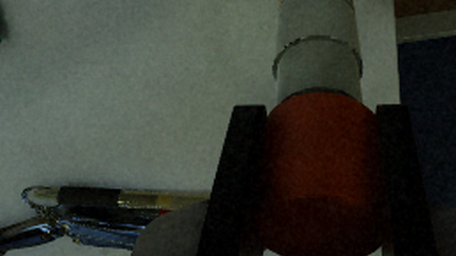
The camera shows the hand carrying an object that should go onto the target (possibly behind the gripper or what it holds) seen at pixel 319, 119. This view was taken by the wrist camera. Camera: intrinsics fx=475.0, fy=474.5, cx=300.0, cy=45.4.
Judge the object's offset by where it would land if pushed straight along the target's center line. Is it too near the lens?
Yes

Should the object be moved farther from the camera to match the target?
Yes

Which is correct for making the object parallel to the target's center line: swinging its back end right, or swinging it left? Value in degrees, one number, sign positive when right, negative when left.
3

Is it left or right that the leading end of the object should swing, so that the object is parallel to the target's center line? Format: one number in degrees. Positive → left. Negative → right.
3

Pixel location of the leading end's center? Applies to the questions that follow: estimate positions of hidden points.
(322, 132)

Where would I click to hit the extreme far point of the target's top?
(320, 148)

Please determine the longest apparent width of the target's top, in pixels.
90 px

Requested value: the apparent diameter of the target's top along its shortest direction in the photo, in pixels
61 px

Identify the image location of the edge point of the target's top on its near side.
(318, 86)

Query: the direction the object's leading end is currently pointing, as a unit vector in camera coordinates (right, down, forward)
[0.06, -0.65, 0.76]

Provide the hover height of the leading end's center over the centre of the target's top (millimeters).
12 mm

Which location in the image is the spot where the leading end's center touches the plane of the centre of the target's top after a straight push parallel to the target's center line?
(320, 95)

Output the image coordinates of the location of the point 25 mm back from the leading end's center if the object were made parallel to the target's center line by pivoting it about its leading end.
(326, 231)

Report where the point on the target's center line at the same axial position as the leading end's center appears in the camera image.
(320, 156)
